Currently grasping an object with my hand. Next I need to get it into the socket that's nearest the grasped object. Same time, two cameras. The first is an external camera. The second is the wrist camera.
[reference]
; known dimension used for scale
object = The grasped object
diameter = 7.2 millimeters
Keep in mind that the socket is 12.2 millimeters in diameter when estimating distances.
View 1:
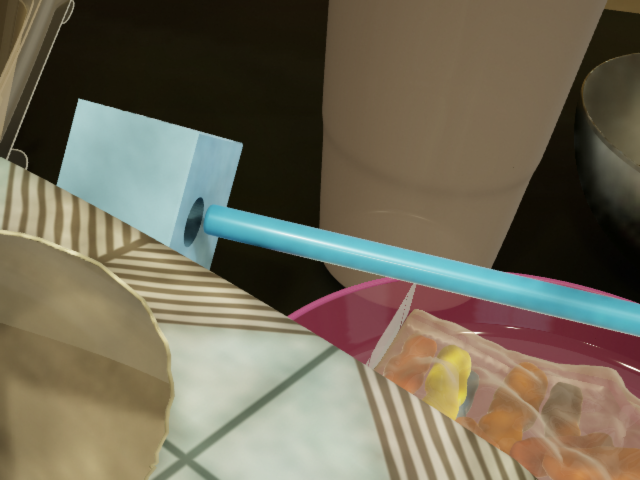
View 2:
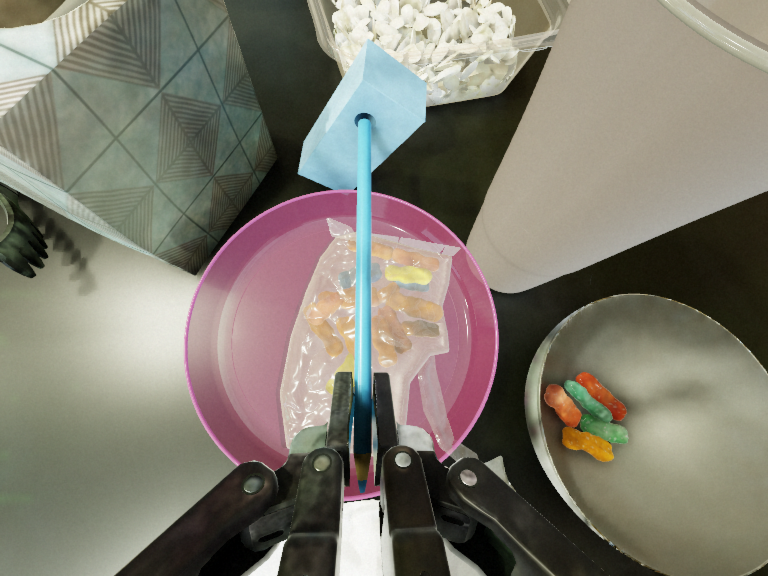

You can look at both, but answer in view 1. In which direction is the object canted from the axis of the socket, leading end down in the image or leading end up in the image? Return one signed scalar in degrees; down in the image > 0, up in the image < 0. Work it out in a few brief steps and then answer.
Leading end at [206, 218]
50 mm back along its center line: [416, 267]
If it were straight, that would be at [413, 278]
The difference has a component of 11.4 px up in the image
At about 4.42 px/mm, that's 11.4 / 4.42 = 2.6 mm
Its tail end leans asin(2.6 / 50) = 3° that way, so its leading end points down in the image
Answer: 3
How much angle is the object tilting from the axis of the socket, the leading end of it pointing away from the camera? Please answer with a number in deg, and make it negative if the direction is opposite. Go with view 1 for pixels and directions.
-4
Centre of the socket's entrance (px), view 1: [193, 222]
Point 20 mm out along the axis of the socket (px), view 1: [274, 245]
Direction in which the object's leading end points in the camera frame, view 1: [-0.97, -0.23, 0.08]
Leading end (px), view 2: [364, 122]
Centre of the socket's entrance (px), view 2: [365, 121]
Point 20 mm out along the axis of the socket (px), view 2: [361, 150]
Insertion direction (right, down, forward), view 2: [0.07, -0.95, 0.32]
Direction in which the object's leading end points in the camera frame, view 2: [-0.01, -0.95, 0.31]
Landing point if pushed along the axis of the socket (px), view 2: [365, 118]
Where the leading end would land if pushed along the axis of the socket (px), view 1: [194, 214]
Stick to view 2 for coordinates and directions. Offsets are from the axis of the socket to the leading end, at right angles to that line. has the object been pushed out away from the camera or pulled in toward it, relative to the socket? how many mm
pulled in toward the camera, 2.1 mm
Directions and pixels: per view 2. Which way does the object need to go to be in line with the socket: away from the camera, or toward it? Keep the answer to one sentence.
It needs to go away from the camera.
